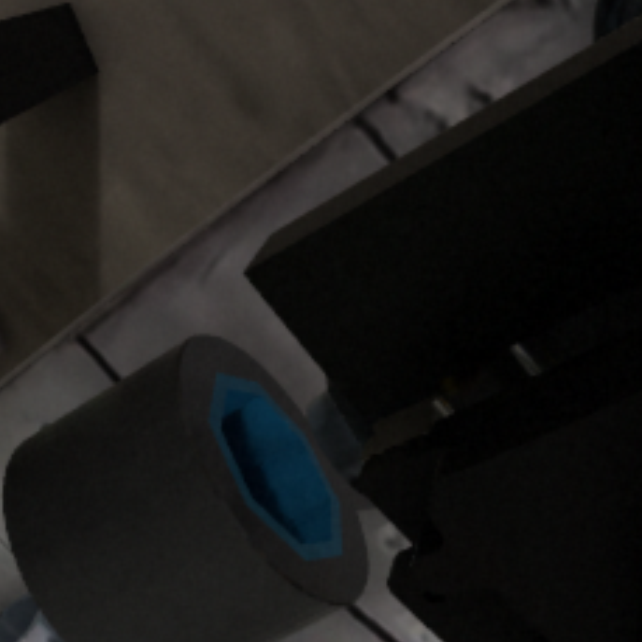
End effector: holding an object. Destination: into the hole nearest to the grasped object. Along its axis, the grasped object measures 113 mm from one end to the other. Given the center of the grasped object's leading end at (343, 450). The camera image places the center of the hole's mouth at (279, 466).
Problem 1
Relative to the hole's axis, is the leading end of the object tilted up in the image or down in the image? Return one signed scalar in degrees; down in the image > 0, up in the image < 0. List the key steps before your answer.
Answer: Leading end at (343, 450)
10 mm back along its center line: (387, 419)
If it were straight, that would be at (389, 423)
The difference has a component of 4.6 px up in the image
At about 5.72 px/mm, that's 4.6 / 5.72 = 0.8 mm
Its tail end leans asin(0.8 / 10) = 5° that way, so its leading end points down in the image
Final answer: +5
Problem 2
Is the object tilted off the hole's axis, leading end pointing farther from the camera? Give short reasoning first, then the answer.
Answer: Leading end at (343, 450)
10 mm back along its center line: (387, 419)
If it were straight, that would be at (389, 423)
The difference has a component of 0.5 px farther from the camera
At about 1.52 px/mm, that's 0.5 / 1.52 = 0.3 mm
Its tail end leans asin(0.3 / 10) = 2° that way, so its leading end points closer to the camera
Final answer: No
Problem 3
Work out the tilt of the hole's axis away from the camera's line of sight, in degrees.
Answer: 68
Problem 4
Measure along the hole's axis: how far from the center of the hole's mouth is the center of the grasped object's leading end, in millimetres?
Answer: 12.3 mm
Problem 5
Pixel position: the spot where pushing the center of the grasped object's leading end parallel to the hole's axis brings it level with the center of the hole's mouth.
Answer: (289, 481)
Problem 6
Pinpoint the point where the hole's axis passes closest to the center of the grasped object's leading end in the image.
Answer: (333, 434)
